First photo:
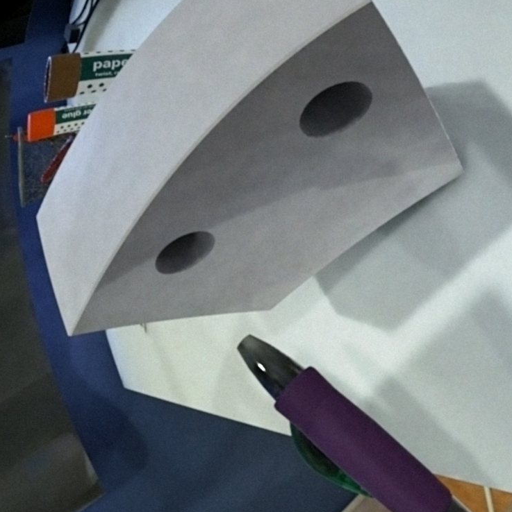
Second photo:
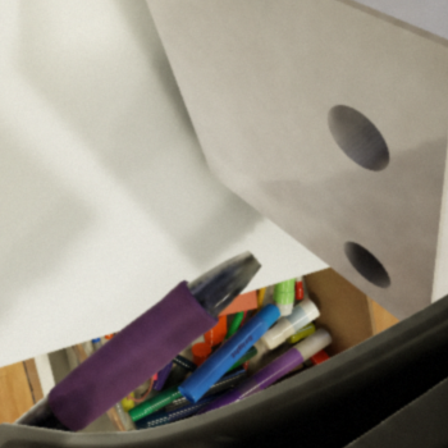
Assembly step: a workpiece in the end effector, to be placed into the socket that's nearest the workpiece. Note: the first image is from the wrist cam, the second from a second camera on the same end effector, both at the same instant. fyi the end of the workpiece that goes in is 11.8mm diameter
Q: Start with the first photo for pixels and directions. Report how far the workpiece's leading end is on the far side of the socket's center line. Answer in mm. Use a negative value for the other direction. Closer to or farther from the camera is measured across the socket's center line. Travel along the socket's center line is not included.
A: -5

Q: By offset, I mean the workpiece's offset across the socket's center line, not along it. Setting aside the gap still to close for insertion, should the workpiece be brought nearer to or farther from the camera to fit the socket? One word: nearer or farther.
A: farther

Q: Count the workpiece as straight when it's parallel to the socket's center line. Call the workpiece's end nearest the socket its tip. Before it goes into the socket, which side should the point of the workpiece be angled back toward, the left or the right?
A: It should be angled back toward the right.

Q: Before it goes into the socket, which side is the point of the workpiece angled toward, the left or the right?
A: It's angled toward the left.

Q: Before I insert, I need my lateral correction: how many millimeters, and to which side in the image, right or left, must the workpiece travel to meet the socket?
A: 3 mm, left
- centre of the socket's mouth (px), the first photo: (185, 253)
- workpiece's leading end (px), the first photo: (243, 341)
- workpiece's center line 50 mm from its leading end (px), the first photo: (418, 501)
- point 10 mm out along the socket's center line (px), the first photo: (200, 285)
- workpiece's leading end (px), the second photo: (255, 257)
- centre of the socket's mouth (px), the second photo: (357, 138)
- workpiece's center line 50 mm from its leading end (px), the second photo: (77, 401)
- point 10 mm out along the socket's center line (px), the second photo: (317, 172)
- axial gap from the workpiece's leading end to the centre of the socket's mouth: 29 mm
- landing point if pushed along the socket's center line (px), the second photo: (368, 162)
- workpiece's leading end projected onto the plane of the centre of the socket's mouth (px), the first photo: (190, 237)

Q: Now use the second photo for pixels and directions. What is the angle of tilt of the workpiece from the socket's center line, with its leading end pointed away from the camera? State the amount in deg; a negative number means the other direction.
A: -17
